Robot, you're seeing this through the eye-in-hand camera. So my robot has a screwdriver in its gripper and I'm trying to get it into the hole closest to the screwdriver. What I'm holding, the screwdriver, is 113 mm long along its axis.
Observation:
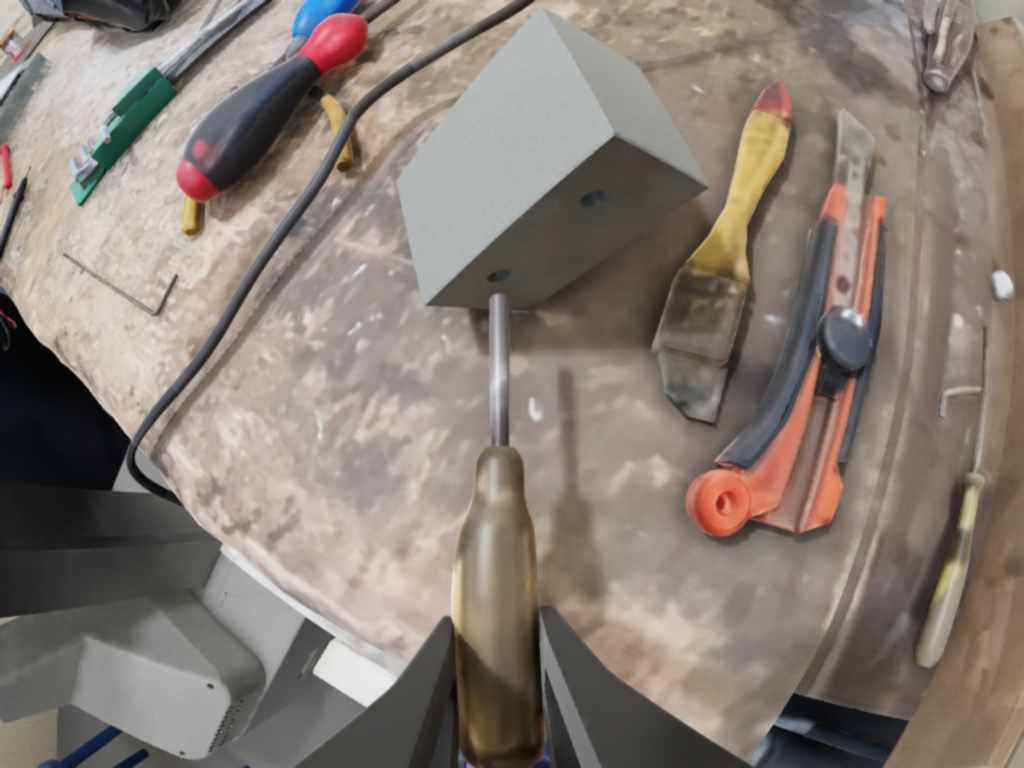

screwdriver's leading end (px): x=498, y=295
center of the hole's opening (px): x=498, y=275
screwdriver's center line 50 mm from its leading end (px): x=503, y=502
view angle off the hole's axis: 64.3 deg

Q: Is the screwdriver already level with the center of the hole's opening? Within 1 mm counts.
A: no
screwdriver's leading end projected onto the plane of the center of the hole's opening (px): x=490, y=269

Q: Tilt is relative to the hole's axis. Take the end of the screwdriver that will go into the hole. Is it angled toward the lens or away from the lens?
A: Away from the lens

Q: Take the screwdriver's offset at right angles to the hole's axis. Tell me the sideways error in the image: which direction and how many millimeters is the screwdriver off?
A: Left, 1.4 mm

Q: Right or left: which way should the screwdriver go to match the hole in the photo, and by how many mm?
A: Right, 1.4 mm

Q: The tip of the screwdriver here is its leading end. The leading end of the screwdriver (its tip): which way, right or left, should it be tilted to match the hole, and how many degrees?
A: Left, 13.7°

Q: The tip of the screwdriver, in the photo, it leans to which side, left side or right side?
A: right

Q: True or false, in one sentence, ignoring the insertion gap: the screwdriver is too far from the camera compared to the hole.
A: False, it is not too far from the camera.

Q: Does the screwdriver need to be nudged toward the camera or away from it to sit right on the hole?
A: Away from it
